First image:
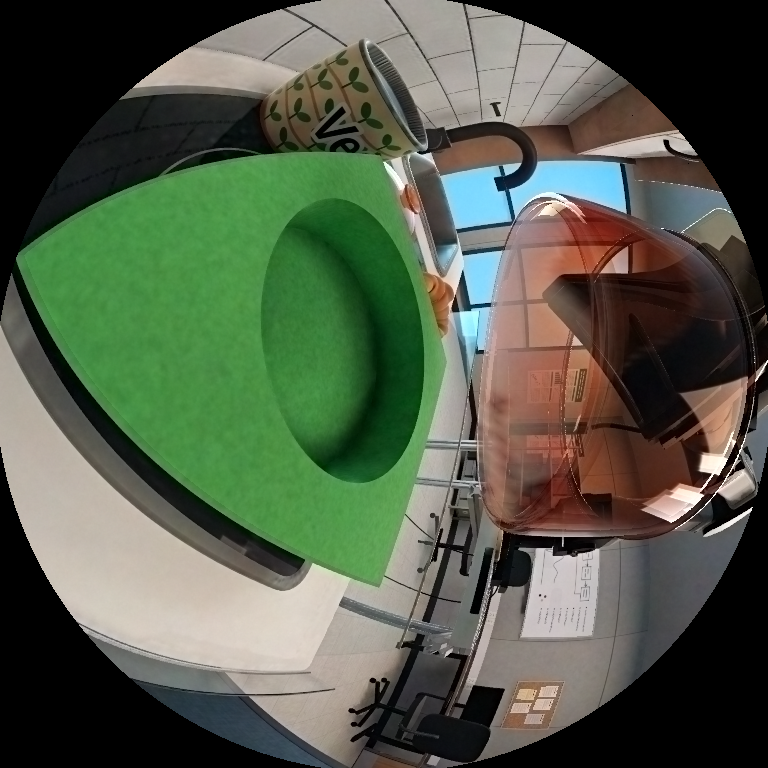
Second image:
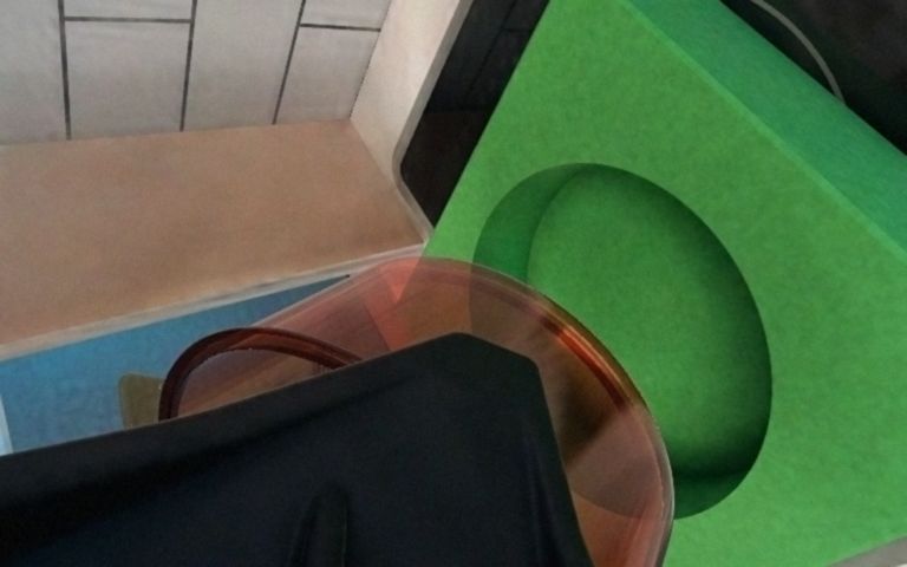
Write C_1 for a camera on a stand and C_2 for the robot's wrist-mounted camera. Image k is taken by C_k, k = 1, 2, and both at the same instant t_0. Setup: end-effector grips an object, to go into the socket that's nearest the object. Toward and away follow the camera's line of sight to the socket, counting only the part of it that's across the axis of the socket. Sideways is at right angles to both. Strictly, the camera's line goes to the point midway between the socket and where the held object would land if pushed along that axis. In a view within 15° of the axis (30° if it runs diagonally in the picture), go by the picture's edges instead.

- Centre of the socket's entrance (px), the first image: [378, 336]
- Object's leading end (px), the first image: [508, 358]
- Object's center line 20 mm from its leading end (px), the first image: [577, 370]
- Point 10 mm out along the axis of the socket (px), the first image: [410, 332]
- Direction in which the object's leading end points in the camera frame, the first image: [-0.98, -0.13, 0.18]
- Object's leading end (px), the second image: [472, 439]
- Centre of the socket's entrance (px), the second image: [587, 345]
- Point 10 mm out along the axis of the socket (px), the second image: [558, 358]
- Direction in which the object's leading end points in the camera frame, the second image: [0.53, -0.38, 0.76]
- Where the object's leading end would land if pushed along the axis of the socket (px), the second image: [588, 381]
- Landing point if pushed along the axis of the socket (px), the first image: [377, 366]

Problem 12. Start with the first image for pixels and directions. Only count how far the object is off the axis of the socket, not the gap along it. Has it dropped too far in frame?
Yes

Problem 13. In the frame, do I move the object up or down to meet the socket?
up

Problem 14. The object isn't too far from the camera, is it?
No, it isn't.

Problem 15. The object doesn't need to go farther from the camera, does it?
Yes, it does.

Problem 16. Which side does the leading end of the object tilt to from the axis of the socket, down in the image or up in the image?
Up

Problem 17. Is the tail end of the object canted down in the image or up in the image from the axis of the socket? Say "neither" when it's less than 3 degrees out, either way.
Down

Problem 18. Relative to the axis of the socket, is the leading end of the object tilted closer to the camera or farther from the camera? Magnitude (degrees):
15 degrees closer

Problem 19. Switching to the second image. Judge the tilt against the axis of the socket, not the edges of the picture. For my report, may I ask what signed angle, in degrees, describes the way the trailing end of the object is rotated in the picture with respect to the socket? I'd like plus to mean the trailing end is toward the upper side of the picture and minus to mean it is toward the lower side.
-16°
